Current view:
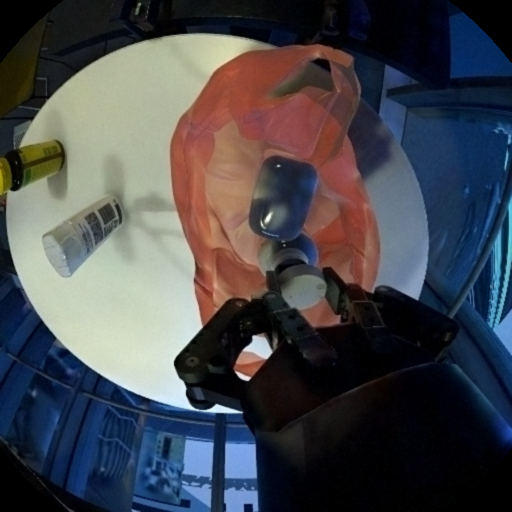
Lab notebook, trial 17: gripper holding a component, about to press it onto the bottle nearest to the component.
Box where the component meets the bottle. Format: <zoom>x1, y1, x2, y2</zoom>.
<zoom>230, 230, 330, 330</zoom>
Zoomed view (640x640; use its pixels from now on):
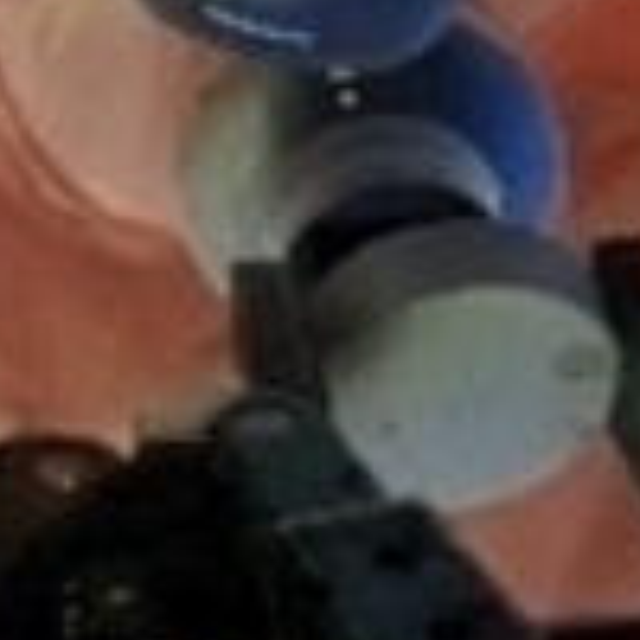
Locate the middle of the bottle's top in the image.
(396,284)
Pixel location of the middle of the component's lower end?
(443,342)
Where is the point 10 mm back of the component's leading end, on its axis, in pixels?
(459,402)
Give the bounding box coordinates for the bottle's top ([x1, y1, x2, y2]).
[276, 181, 514, 377]
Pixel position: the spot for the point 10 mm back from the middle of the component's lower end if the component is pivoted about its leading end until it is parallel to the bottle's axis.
(458,396)
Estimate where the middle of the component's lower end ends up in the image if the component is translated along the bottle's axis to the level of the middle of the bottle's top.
(427,279)
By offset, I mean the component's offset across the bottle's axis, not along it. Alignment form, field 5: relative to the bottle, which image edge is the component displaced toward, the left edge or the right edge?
Right edge
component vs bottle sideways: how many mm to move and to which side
3.9 mm, left
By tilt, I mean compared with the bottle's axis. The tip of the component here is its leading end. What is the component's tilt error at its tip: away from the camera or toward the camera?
The tip is off by 6° toward the camera.
